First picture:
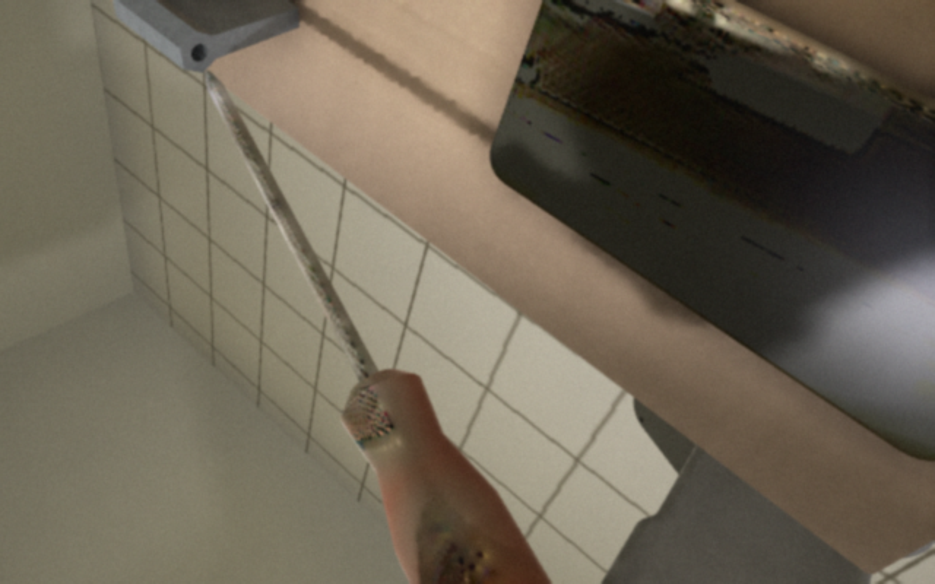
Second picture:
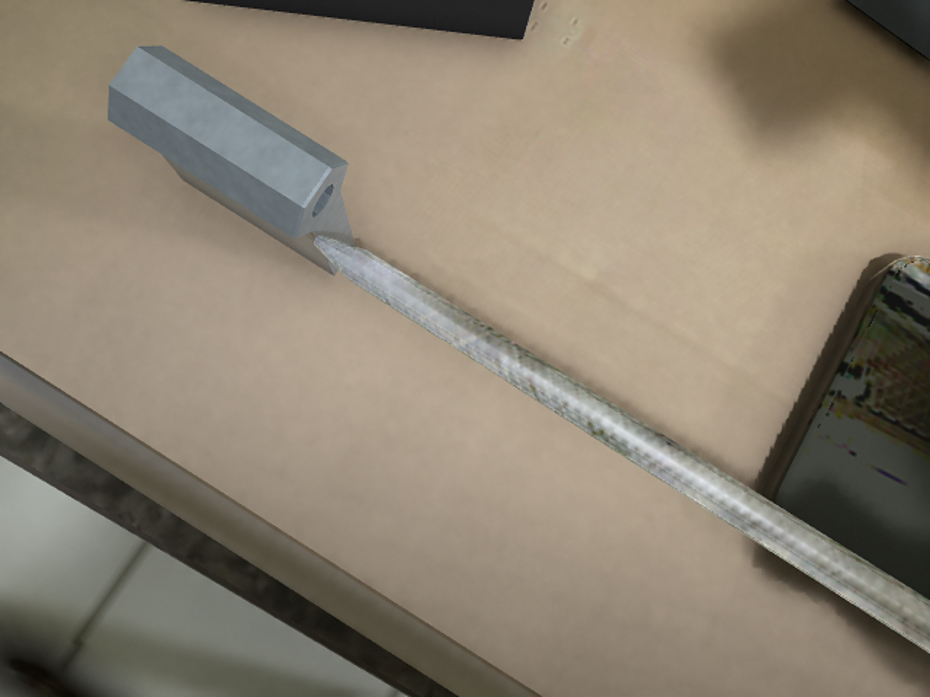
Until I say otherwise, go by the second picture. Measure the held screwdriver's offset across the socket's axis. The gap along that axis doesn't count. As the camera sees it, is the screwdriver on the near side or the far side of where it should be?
the near side

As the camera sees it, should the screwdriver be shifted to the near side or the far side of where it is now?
the far side

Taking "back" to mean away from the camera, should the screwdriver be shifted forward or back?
back

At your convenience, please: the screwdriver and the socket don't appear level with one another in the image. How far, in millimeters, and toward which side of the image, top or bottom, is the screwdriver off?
Toward the bottom, 6 mm

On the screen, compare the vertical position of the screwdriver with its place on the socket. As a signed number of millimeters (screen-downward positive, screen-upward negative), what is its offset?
+6 mm

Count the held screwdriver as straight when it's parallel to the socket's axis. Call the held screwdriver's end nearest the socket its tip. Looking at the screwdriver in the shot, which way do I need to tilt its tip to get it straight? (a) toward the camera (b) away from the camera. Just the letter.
a

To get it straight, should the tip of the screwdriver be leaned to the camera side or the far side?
Lean it 19° to the camera side.

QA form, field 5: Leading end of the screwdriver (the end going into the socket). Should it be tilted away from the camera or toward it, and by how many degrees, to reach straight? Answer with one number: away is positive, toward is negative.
-19°
